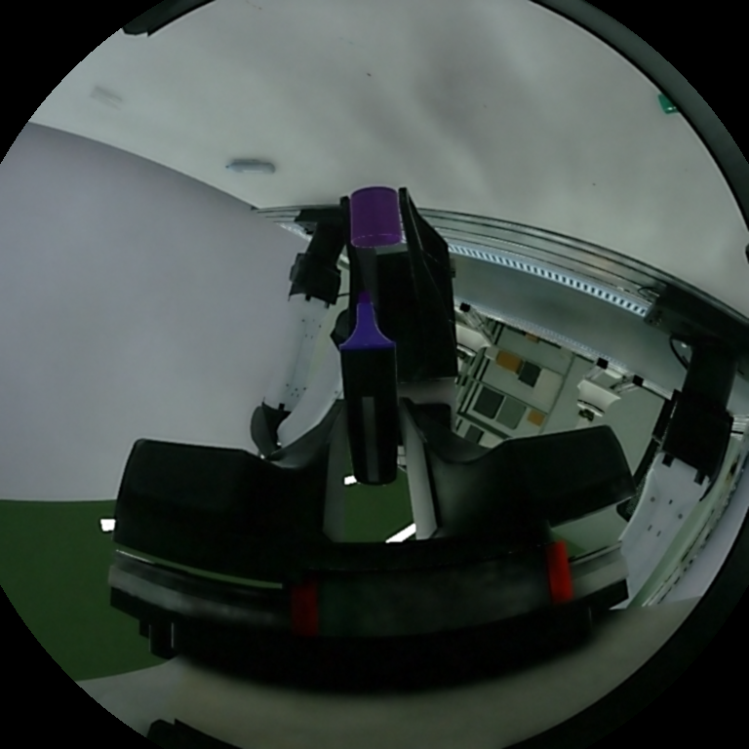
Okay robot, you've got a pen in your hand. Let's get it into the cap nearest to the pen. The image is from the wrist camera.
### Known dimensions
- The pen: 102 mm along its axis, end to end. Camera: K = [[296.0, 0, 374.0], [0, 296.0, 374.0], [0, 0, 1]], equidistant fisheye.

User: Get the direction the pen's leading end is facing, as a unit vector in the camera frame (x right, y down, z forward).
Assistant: [-0.05, -0.98, -0.17]

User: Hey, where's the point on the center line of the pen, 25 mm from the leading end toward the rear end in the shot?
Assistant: [367, 341]

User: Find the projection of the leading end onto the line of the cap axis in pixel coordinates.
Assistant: [379, 292]

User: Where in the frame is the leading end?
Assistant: [364, 290]

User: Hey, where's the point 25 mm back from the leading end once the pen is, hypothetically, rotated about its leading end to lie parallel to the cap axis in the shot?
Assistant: [366, 341]

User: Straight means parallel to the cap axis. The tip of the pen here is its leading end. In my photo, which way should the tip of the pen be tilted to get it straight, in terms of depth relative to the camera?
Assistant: Away from the camera

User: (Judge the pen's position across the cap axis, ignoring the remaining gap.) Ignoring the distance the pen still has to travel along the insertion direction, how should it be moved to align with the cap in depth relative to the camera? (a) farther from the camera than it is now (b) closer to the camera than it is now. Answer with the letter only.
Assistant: a

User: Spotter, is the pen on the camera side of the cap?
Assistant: Yes

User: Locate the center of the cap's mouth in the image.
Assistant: [376, 241]

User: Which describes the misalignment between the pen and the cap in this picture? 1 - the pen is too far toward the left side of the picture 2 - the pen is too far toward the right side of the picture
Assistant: 1

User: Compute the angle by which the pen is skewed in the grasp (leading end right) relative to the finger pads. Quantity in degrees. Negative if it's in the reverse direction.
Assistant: -1

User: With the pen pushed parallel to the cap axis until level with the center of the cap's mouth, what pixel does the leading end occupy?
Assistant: [361, 237]
